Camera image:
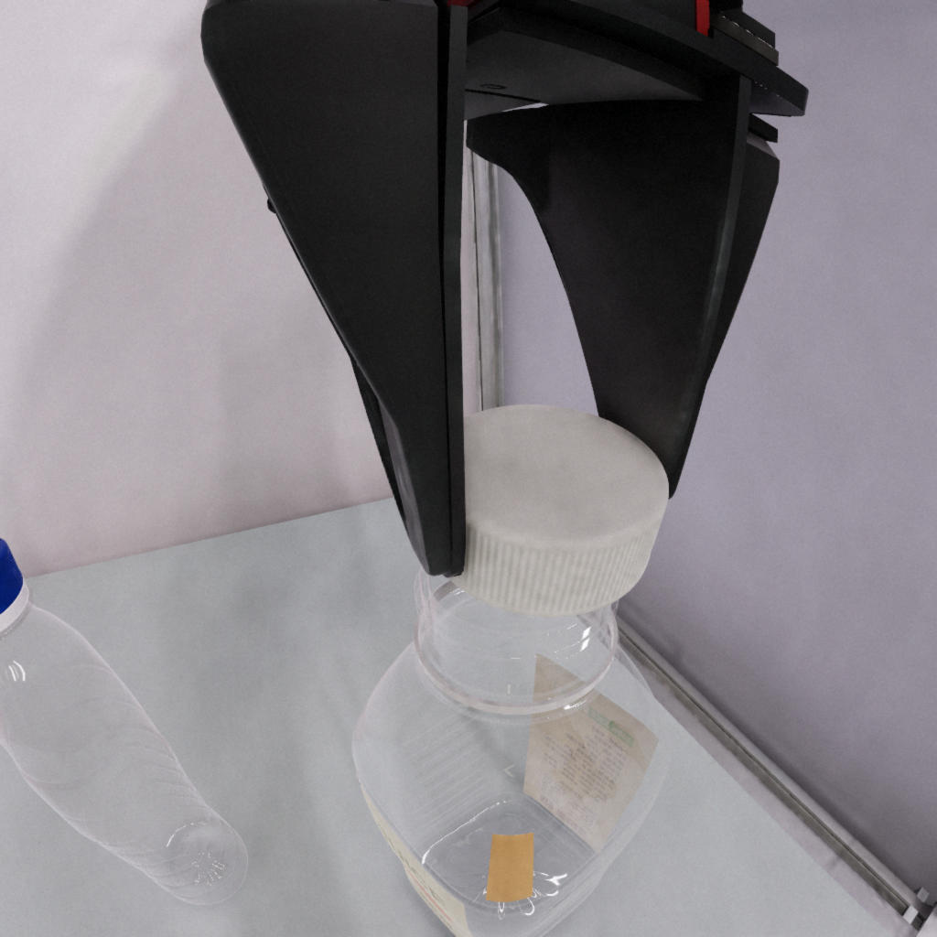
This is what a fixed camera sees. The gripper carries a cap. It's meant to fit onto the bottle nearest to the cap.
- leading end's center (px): (539, 527)
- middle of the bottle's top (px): (517, 566)
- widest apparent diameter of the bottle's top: 197 px
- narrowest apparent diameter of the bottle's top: 120 px
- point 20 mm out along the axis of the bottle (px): (519, 471)
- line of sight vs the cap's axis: 49 degrees
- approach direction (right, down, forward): [0.04, 0.90, 0.42]
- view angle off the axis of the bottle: 53 degrees
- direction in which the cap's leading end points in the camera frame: [-0.02, 0.82, 0.57]
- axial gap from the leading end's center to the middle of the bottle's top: 6.0 mm
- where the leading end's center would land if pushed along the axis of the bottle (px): (538, 553)
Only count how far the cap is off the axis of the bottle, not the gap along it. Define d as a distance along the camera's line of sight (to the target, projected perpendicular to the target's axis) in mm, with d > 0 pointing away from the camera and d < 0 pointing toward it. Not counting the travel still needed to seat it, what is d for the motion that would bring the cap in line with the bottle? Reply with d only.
-4.6
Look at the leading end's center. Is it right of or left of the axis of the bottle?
right
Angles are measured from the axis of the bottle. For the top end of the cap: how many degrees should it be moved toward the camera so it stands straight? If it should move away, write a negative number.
-9°
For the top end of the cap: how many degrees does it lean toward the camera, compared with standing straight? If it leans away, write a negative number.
+9°
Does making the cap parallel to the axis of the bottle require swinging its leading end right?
yes
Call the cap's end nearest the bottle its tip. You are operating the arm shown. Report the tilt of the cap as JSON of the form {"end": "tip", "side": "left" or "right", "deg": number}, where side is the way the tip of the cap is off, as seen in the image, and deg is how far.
{"end": "tip", "side": "left", "deg": 5}
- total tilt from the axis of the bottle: 10 degrees
